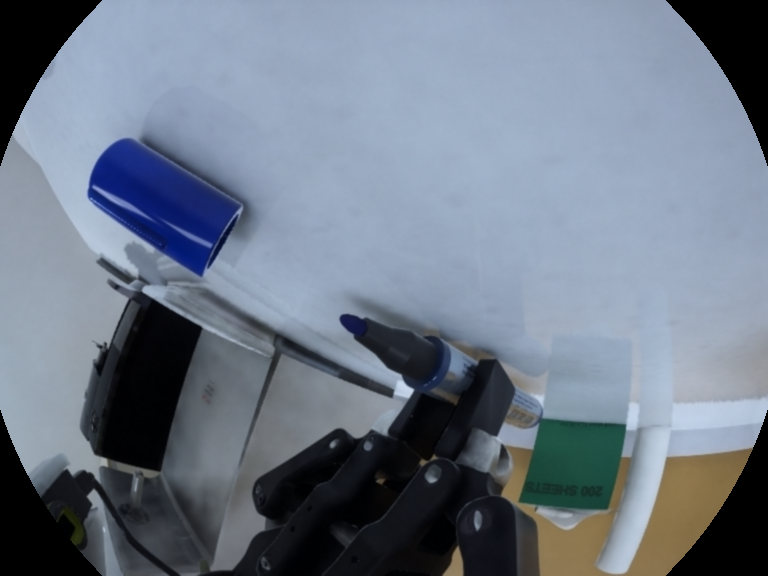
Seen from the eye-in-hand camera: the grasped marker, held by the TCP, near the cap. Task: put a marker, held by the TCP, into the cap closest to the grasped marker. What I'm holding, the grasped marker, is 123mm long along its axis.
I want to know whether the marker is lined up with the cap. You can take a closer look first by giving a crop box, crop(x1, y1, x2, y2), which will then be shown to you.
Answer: crop(170, 110, 470, 410)
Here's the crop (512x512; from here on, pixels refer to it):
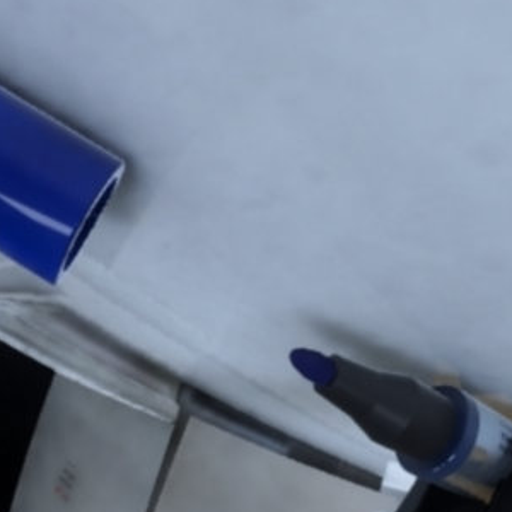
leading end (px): (290, 352)
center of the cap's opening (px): (89, 223)
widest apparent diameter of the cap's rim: 109 px
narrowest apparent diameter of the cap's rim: 10 px
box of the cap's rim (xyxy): [63, 176, 117, 271]
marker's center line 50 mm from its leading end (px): (488, 458)
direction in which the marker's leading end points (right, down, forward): [-0.74, -0.50, -0.46]
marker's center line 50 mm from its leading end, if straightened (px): (491, 450)
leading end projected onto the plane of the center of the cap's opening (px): (84, 237)

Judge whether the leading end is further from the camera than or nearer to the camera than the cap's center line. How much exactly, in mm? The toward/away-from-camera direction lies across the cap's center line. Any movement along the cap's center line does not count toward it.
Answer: Can't tell exactly from this view: probably between 1.0 mm nearer and 9.0 mm further. I'd look again from closer, or from another side.

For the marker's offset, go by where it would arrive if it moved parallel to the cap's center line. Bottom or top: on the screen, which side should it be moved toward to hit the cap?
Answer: top

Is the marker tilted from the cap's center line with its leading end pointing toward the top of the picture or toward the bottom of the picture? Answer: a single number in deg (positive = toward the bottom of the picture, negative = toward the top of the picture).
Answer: -2

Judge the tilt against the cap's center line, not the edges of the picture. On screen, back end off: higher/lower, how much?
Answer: Lower, 2°
